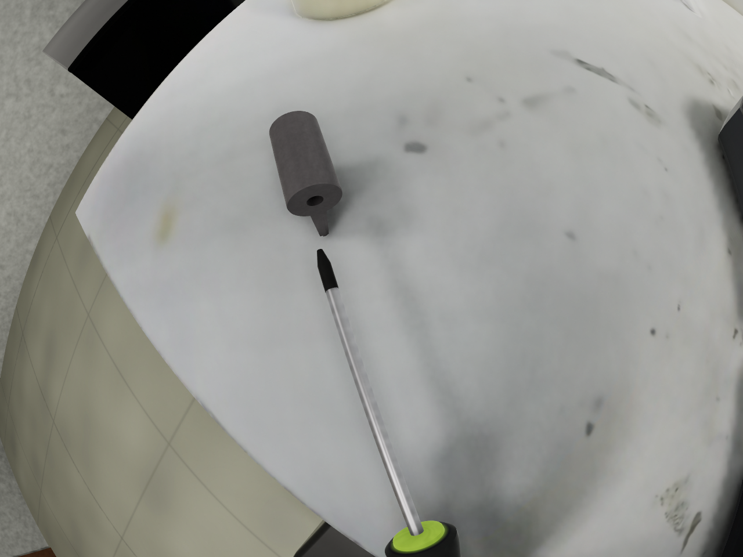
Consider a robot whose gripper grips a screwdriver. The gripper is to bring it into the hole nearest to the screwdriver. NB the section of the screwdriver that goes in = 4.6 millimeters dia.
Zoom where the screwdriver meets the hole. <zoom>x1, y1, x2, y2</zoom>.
<zoom>200, 130, 430, 360</zoom>
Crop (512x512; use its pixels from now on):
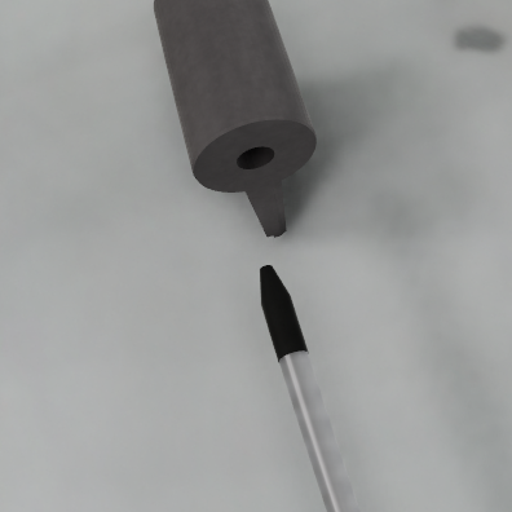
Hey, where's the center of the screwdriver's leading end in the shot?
(265, 265)
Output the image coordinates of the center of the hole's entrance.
(255, 158)
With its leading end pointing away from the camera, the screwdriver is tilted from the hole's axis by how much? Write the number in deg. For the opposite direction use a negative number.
0.9
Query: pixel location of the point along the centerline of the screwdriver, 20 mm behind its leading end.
(303, 389)
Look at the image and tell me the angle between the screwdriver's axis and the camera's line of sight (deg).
66.0°
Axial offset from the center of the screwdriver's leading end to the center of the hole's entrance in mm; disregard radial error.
21.4 mm
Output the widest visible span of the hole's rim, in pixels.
39 px
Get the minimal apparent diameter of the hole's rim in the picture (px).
20 px
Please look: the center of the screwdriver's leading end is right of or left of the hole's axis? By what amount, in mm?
Left, 3.5 mm
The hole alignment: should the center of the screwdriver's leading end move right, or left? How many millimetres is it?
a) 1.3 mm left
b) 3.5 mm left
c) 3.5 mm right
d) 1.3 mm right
c
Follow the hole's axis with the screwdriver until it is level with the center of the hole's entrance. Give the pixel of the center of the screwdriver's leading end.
(231, 149)
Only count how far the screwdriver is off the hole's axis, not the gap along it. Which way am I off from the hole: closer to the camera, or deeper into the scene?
Closer to the camera.
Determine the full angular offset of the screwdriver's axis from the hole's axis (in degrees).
0.9°
